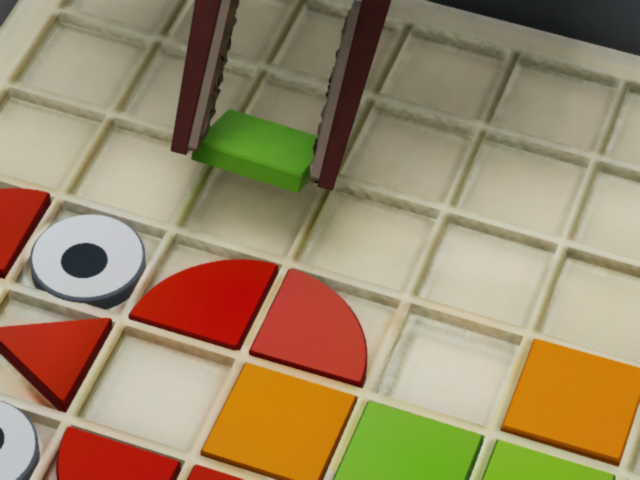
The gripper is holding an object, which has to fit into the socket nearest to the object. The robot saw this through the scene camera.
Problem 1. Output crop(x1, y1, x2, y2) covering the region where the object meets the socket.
crop(90, 0, 400, 310)
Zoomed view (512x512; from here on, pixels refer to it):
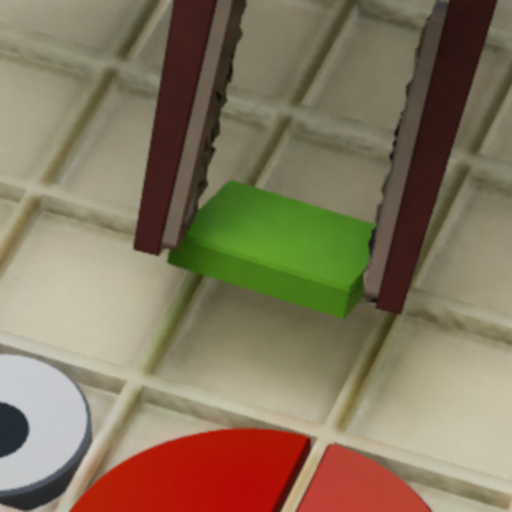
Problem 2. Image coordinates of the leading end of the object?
(281, 261)
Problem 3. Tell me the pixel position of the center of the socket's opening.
(271, 333)
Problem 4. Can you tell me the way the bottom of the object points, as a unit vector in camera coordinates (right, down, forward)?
[-0.22, 0.89, 0.40]
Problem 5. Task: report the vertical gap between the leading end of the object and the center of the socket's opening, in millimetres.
8.9
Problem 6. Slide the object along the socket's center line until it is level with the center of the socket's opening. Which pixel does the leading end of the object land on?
(281, 305)
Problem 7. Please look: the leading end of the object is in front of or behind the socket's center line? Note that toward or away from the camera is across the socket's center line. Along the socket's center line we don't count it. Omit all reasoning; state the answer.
Behind
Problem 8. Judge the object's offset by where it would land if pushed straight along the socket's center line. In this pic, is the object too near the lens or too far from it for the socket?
Too far
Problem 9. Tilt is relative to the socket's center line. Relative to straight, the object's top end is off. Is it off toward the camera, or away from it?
away
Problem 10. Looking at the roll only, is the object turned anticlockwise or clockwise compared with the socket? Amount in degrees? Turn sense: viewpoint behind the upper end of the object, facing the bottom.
2° anticlockwise
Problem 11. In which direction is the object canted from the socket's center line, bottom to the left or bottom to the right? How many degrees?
12° left
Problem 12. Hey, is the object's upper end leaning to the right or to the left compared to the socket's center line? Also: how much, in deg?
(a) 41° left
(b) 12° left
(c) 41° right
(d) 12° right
d
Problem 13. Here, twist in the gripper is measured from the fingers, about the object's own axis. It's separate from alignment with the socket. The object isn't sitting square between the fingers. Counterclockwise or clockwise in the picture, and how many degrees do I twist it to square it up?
Counterclockwise, 10°
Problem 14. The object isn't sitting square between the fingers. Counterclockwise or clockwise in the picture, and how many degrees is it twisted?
Clockwise, 10°
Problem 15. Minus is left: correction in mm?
-1.5 mm
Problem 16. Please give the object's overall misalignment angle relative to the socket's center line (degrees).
27
